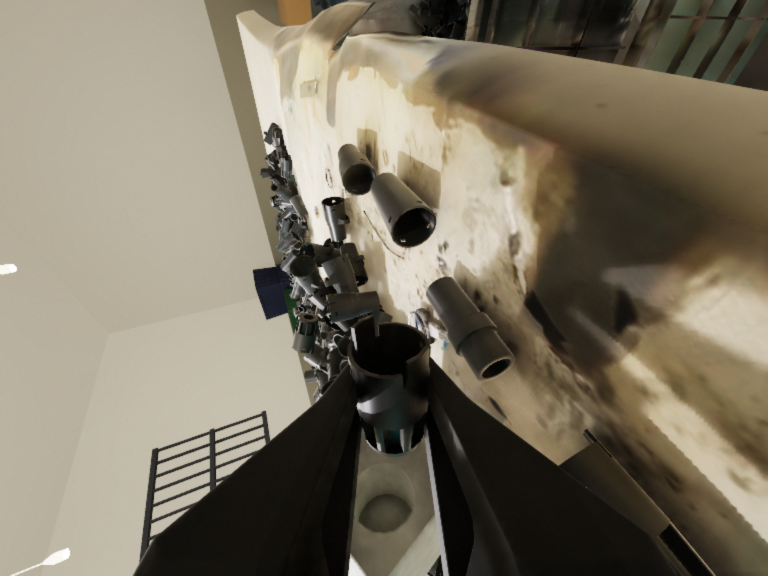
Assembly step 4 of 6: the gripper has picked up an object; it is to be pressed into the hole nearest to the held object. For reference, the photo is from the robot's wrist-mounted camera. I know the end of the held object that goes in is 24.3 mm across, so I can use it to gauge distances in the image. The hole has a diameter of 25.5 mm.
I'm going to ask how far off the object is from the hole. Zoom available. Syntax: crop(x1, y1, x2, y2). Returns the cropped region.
crop(220, 230, 550, 560)
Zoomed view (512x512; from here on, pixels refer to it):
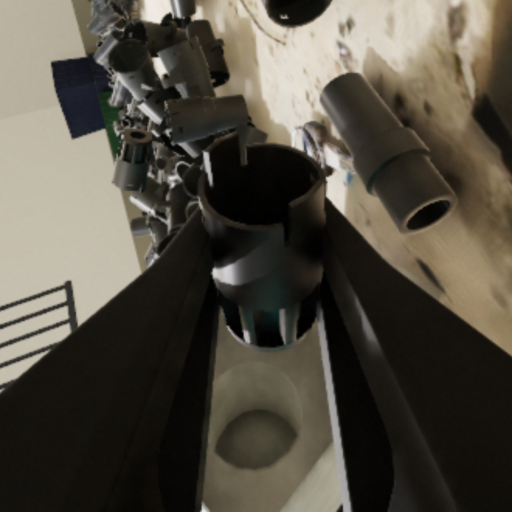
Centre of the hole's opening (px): [252, 410]
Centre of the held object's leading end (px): [270, 308]
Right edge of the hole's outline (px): [301, 404]
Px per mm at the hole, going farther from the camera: 4.2
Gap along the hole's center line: 33 mm
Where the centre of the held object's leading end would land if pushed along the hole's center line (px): [275, 386]
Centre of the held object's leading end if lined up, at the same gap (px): [242, 333]
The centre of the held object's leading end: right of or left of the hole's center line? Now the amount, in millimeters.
Right, 7 mm
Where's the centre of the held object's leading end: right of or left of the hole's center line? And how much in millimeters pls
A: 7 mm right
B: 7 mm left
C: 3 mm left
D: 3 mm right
A
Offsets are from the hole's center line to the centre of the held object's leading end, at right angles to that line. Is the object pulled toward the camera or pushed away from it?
pushed
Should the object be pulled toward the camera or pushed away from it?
pulled
